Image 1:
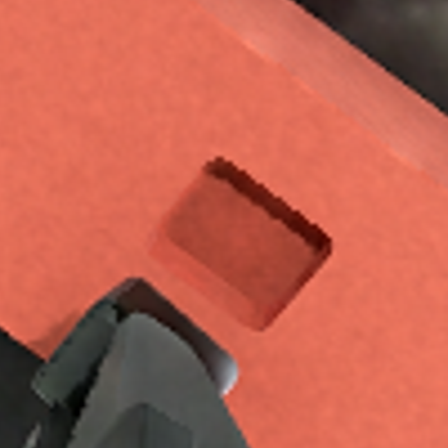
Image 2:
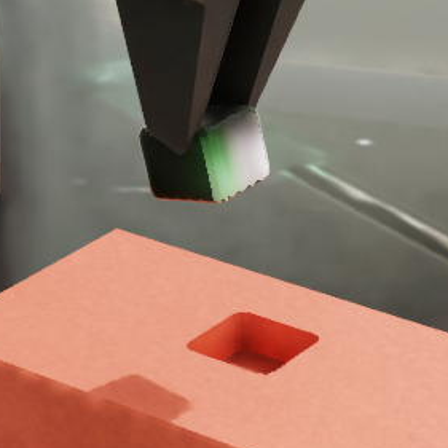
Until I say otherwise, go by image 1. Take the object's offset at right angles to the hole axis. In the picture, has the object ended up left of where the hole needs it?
Yes

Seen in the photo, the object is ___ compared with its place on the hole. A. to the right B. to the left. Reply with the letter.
B

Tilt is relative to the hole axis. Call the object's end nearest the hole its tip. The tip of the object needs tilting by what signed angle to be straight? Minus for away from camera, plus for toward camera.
+4°

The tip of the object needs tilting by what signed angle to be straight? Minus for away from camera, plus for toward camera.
+4°

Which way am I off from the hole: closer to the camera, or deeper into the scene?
Deeper into the scene.

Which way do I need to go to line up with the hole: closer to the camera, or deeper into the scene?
Closer to the camera.

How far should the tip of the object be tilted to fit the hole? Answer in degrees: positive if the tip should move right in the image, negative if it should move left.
-11°
